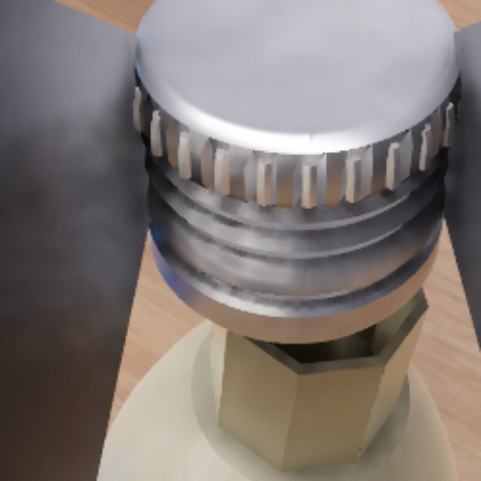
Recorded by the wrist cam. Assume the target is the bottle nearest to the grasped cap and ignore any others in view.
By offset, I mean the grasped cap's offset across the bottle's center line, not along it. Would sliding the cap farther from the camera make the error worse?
No
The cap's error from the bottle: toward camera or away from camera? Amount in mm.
Toward camera, 5 mm.
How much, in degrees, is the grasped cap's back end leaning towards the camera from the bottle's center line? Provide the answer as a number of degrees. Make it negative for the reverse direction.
-3
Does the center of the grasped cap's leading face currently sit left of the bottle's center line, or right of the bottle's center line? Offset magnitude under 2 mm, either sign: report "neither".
left
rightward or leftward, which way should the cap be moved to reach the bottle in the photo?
rightward
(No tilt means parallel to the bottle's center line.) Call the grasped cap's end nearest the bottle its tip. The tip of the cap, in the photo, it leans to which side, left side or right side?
right
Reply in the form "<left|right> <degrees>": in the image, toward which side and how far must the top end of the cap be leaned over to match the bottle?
right 6
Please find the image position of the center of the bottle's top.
[322, 280]
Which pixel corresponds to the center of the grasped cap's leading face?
[295, 228]
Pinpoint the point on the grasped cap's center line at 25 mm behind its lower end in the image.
[297, 61]
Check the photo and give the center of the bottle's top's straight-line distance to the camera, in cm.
13.1 cm
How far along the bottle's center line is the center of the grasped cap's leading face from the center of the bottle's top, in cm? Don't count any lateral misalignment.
1.5 cm
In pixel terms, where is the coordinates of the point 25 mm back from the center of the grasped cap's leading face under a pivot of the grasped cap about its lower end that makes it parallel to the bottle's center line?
[320, 72]
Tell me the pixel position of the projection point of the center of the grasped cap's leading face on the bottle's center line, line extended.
[337, 205]
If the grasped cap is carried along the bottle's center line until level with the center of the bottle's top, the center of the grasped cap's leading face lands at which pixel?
[283, 304]
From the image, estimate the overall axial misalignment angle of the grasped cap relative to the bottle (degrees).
6°
